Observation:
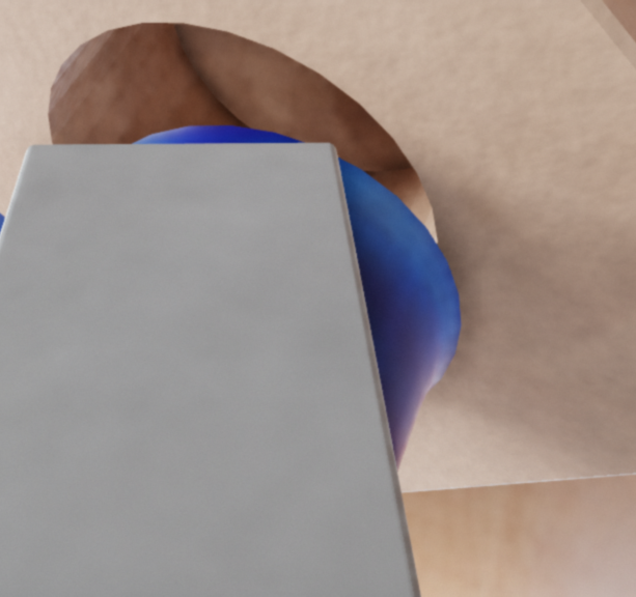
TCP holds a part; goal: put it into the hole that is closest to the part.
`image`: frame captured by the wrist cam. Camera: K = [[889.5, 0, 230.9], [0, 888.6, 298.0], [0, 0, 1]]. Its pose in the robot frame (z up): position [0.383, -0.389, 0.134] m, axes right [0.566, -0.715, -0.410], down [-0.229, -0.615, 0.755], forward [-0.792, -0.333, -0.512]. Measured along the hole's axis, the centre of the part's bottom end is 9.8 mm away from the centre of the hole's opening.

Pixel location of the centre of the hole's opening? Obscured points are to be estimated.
[231, 201]
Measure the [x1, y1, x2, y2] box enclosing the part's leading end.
[73, 125, 460, 427]
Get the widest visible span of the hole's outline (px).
425 px
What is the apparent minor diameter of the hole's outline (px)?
257 px
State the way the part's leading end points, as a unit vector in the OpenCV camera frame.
[0.32, -0.67, 0.67]
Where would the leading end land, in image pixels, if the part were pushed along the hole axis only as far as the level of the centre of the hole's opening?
[291, 230]
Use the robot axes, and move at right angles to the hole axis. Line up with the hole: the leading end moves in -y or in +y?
+y
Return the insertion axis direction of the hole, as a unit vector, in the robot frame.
[0.00, 0.00, -1.00]
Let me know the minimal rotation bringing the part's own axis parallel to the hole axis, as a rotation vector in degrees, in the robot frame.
[2, -11, 0]
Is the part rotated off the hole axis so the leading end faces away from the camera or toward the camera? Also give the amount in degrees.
away, 11°
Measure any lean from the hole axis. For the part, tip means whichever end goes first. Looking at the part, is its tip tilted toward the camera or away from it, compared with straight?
away
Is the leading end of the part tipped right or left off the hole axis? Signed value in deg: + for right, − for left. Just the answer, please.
-2
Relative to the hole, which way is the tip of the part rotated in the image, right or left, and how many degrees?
Left, 2 degrees
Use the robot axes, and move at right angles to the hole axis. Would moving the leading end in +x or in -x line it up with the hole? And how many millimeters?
-x, 3.5 mm
